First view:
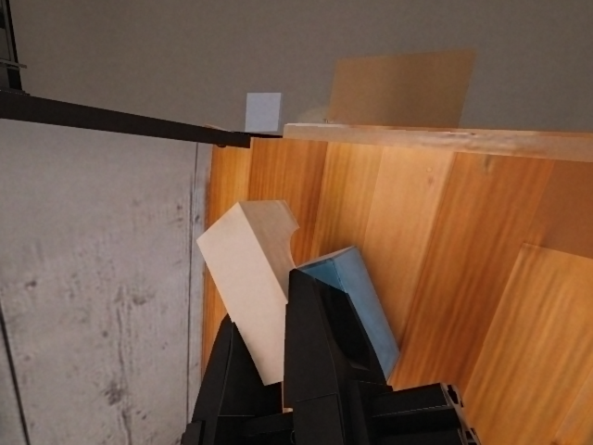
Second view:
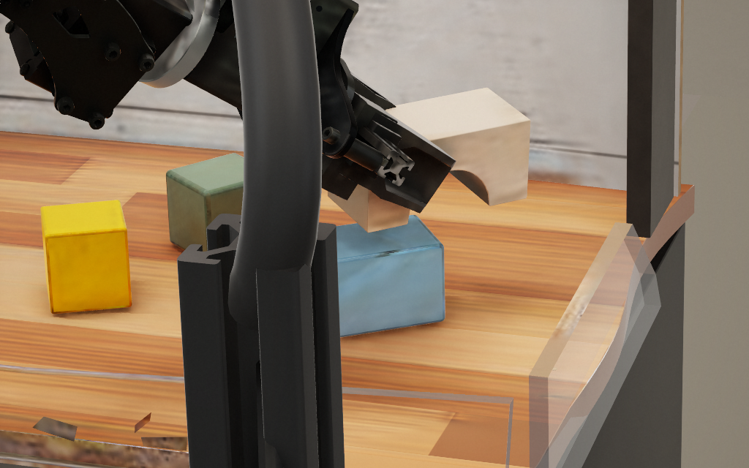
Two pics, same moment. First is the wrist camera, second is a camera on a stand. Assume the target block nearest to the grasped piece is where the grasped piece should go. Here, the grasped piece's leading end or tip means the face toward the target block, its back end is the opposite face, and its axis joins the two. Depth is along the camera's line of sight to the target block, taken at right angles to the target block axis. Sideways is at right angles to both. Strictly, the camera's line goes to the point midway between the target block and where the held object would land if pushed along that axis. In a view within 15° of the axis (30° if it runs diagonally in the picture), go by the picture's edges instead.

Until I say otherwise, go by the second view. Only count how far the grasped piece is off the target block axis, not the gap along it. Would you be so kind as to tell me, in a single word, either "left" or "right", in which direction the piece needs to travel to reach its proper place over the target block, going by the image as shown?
left

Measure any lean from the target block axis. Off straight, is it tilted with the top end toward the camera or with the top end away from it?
Top toward

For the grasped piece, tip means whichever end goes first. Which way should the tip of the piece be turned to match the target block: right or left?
Right

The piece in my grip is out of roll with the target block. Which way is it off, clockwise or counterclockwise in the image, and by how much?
Counterclockwise, by 10°.

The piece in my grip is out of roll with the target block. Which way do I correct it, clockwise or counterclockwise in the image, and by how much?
Clockwise, by 10°.

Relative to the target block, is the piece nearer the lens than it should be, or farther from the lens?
Farther
